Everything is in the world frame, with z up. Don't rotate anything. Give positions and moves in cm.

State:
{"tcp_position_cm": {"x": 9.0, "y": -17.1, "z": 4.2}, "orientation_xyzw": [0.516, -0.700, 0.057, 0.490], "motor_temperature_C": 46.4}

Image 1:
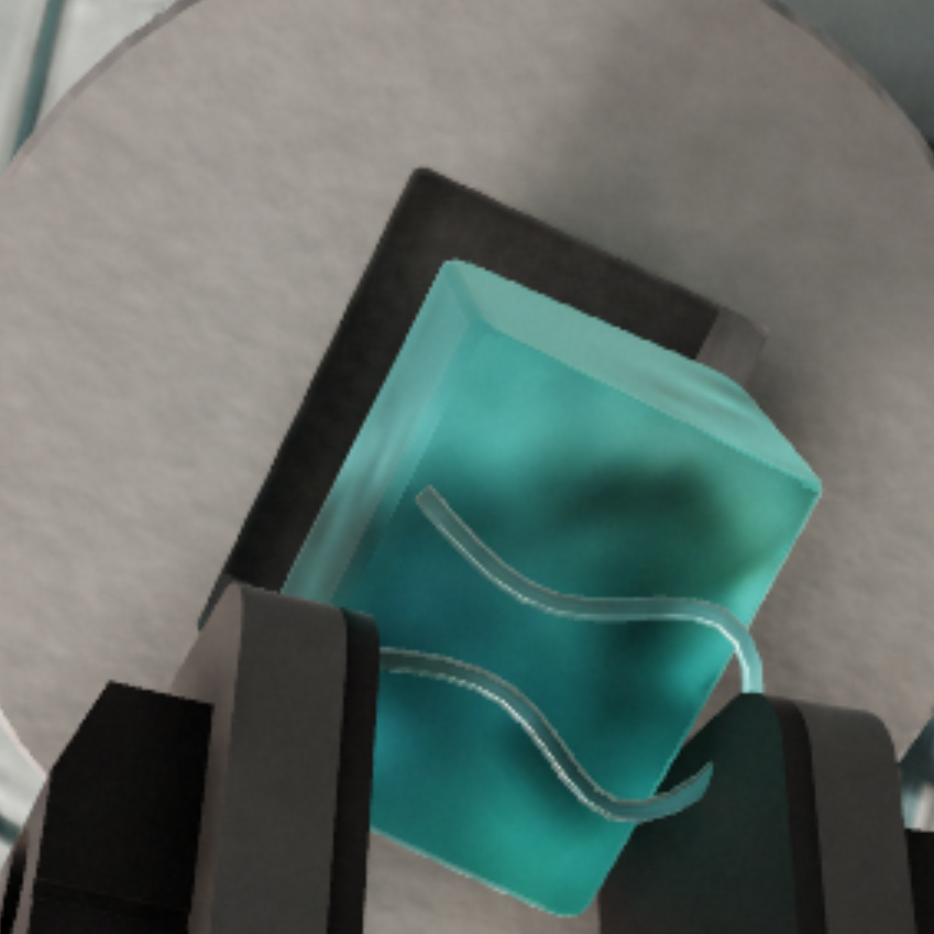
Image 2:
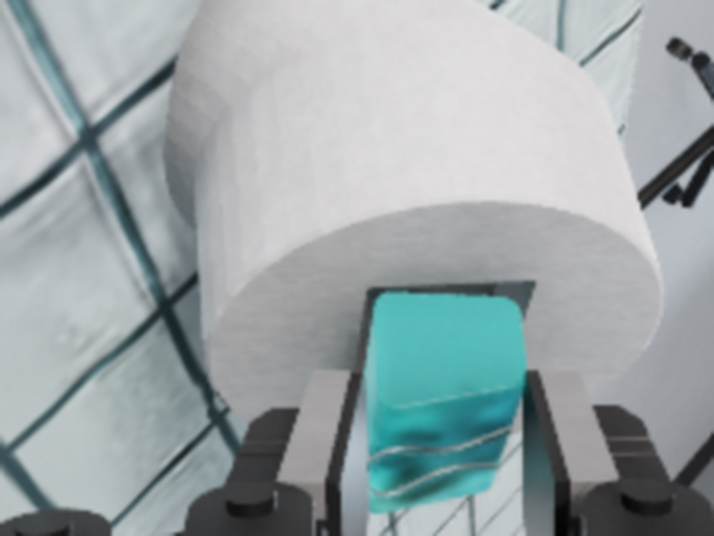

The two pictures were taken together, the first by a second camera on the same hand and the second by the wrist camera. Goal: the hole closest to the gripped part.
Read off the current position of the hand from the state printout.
{"x": 9.0, "y": -17.1, "z": 4.2}

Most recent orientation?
[0.516, -0.700, 0.057, 0.490]
